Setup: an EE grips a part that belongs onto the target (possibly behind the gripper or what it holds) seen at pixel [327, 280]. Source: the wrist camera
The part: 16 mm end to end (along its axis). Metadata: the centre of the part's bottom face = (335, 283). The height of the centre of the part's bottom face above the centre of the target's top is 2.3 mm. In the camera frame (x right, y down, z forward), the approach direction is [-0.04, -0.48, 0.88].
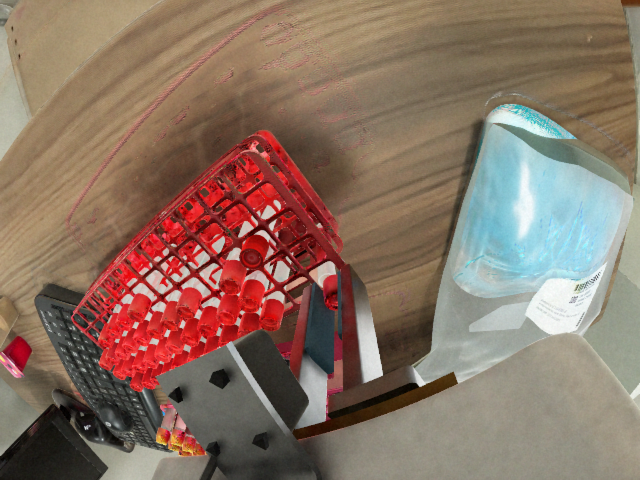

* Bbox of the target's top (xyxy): [317, 273, 336, 288]
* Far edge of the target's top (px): (328, 288)
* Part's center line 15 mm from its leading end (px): (336, 300)
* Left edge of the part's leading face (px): (322, 285)
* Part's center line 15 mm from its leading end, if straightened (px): (337, 300)
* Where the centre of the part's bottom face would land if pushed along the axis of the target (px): (334, 281)
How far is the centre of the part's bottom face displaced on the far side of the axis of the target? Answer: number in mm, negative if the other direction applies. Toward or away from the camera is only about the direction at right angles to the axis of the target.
+0.9
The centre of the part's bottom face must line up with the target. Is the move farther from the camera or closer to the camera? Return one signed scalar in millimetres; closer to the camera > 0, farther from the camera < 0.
+0.9
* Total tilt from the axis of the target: 1.8 degrees
